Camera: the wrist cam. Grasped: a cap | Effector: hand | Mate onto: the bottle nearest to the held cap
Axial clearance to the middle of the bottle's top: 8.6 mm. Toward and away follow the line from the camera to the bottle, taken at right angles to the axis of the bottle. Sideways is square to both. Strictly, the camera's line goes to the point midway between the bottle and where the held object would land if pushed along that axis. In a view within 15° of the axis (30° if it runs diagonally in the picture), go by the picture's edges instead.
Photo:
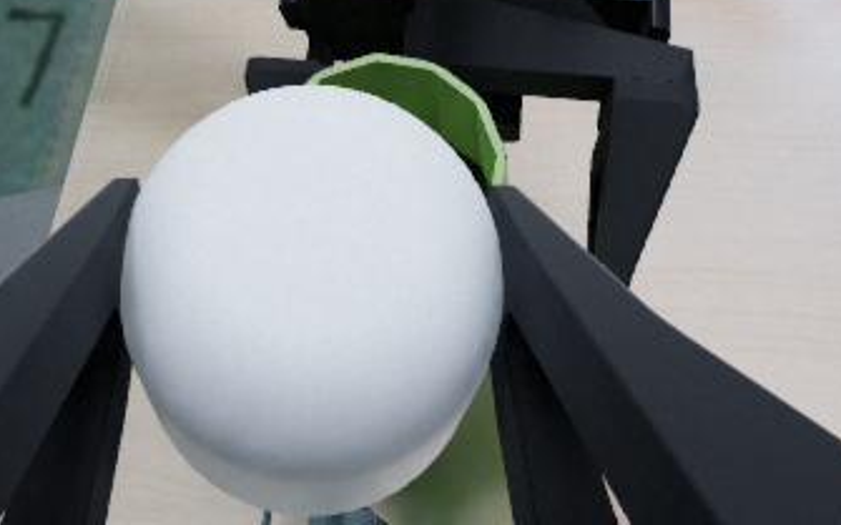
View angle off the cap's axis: 17 degrees
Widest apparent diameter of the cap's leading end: 354 px
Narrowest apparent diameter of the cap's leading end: 337 px
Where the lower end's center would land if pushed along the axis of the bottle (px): (321, 337)
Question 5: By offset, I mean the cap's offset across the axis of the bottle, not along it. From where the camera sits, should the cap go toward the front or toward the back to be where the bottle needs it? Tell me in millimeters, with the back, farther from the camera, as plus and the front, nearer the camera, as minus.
+19.3 mm
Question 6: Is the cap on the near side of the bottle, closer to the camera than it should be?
Yes
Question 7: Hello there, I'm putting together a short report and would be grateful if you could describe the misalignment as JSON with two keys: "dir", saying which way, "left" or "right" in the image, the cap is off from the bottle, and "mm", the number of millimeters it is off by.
{"dir": "left", "mm": 17.5}
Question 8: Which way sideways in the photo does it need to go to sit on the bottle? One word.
right
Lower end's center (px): (309, 320)
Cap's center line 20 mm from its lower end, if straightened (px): (276, 270)
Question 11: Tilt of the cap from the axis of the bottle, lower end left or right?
Left
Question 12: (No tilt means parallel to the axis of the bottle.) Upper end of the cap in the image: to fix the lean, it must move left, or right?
left
